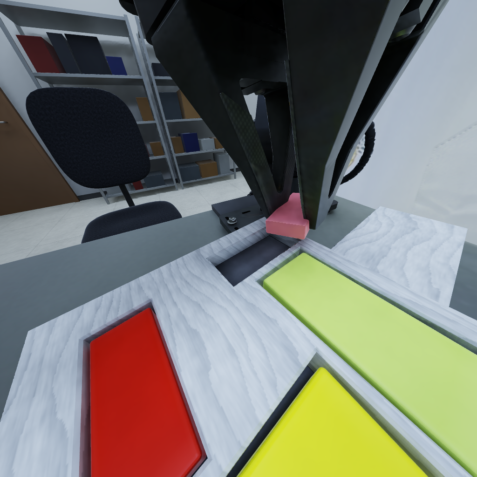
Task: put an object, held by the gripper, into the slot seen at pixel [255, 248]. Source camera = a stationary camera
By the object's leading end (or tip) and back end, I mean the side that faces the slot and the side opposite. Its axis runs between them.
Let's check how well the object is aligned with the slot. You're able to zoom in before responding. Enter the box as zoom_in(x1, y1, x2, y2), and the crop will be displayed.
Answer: zoom_in(120, 110, 370, 360)
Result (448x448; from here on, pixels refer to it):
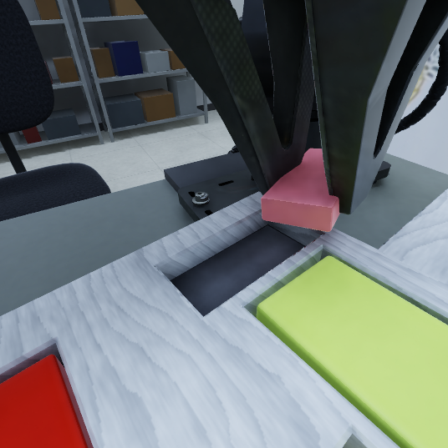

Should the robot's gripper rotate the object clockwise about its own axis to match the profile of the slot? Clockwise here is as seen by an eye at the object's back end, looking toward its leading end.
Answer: Yes

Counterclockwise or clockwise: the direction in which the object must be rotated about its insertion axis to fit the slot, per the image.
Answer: clockwise

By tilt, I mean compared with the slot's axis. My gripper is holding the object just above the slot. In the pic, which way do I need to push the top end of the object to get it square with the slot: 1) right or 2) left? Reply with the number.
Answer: 1

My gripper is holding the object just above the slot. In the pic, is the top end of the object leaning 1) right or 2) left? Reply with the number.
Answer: 2

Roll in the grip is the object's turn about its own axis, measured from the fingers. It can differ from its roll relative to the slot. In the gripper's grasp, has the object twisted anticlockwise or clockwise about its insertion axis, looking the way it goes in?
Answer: Anticlockwise

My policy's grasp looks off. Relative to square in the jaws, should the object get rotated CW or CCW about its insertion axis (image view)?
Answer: CW

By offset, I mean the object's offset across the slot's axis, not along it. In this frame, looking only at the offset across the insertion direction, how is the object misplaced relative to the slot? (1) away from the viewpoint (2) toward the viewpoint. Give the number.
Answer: 1

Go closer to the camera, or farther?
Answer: Closer.

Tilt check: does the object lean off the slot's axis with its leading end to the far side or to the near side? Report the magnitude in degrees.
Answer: 3° to the near side
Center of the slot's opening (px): (243, 248)
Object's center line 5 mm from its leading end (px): (317, 178)
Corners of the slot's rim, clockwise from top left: (155, 265), (269, 205), (323, 233), (202, 317)
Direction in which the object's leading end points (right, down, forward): [0.15, 0.84, 0.53]
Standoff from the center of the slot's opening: 7.5 mm
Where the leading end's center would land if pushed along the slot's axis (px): (313, 212)
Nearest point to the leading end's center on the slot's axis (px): (243, 228)
